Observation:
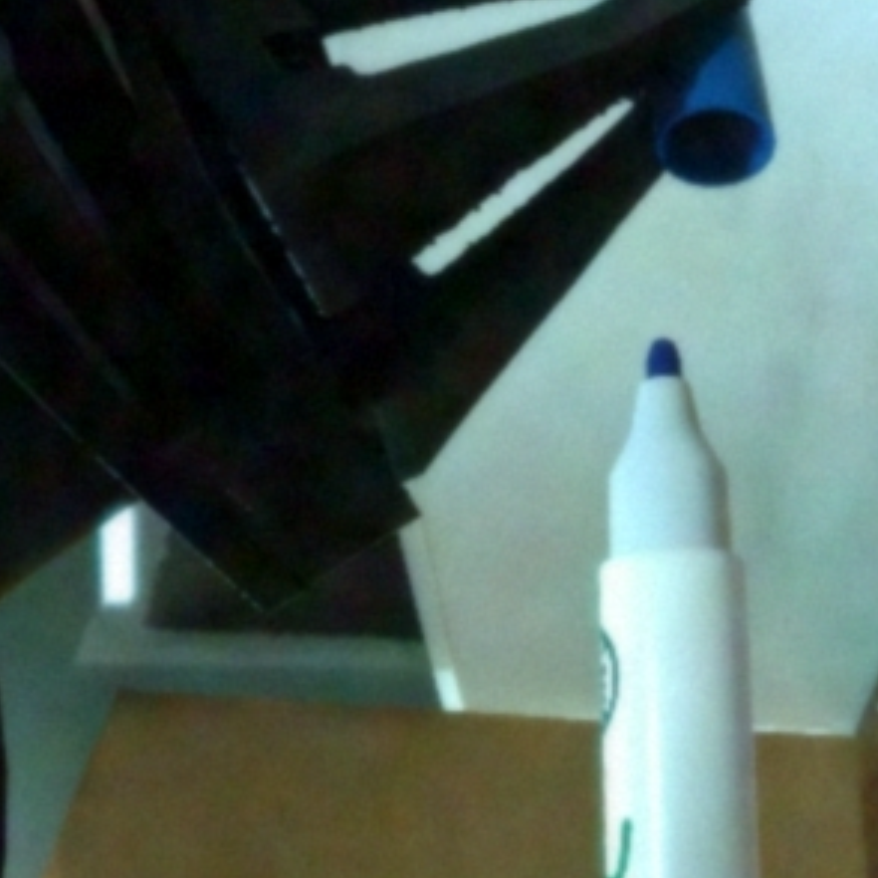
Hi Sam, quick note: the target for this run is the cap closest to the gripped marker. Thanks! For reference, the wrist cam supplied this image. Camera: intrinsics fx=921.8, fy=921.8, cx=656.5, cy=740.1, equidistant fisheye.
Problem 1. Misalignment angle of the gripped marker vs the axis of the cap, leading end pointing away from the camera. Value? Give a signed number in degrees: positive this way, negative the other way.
-7
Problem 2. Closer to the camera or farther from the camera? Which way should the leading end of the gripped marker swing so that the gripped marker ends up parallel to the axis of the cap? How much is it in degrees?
7° farther
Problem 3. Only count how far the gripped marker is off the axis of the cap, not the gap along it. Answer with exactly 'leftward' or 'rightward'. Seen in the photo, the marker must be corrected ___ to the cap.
rightward
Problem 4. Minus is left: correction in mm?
8 mm
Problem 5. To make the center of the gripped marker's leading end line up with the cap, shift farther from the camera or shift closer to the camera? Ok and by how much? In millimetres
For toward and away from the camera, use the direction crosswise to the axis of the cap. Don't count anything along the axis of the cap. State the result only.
4 mm closer
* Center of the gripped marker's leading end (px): (662, 338)
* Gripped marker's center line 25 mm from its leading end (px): (671, 543)
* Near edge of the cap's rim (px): (714, 108)
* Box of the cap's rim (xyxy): [662, 109, 768, 183]
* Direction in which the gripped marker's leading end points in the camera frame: [-0.03, -1.00, 0.07]
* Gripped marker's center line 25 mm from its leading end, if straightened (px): (670, 532)
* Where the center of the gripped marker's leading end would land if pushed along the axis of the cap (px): (654, 172)
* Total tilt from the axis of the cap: 7°
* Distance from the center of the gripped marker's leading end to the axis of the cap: 9 mm
